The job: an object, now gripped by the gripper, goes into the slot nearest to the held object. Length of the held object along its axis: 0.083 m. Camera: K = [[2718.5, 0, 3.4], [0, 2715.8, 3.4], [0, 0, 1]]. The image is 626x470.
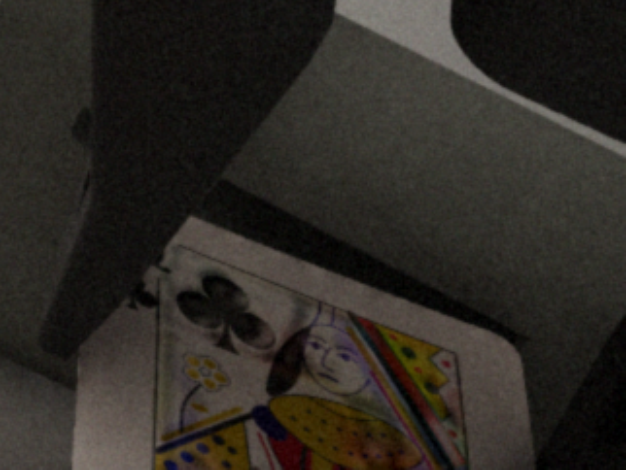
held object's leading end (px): [306, 261]
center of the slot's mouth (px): [296, 240]
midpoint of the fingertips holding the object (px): [300, 423]
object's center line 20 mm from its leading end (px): [311, 375]
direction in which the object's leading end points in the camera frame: [0.07, -0.54, 0.84]
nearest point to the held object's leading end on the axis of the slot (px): [285, 293]
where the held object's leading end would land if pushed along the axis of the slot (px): [316, 208]
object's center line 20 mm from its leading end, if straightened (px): [285, 366]
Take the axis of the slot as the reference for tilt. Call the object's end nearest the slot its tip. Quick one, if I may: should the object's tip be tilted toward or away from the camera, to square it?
Away
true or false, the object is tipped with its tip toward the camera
true
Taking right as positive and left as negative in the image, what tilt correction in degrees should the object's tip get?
8°
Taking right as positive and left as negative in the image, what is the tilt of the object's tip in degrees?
-8°
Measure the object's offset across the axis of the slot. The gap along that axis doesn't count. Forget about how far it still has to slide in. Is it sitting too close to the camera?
Yes
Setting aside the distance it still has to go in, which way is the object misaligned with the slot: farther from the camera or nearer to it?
Nearer
